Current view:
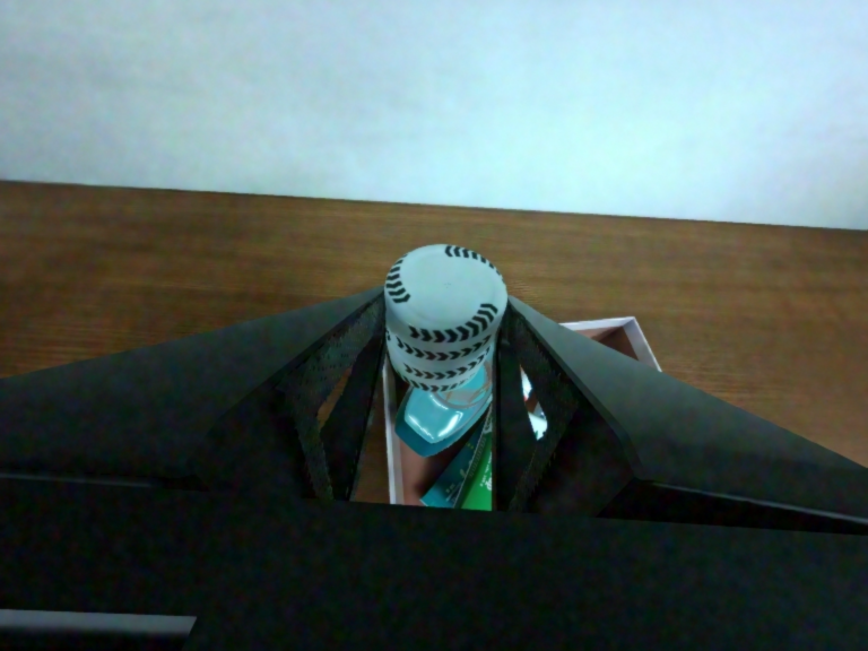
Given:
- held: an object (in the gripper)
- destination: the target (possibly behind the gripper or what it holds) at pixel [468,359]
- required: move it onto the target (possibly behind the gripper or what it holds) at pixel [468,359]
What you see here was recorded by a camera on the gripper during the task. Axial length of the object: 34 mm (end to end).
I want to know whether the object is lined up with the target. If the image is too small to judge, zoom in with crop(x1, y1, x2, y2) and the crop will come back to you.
crop(270, 200, 520, 450)
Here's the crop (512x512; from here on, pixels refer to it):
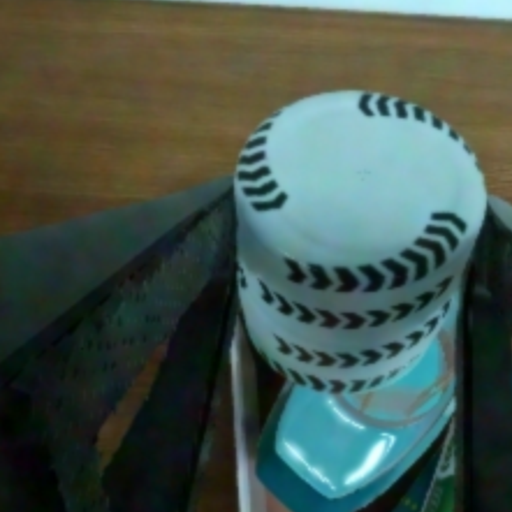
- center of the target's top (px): (406, 326)
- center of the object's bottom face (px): (340, 304)
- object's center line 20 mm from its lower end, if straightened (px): (347, 255)
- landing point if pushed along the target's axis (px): (337, 323)
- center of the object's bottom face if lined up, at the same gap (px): (415, 307)

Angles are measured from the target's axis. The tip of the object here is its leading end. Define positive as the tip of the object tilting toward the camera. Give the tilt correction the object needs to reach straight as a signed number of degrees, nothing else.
-8.8

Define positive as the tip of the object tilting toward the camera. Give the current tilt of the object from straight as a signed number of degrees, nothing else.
8.8
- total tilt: 8.9 degrees
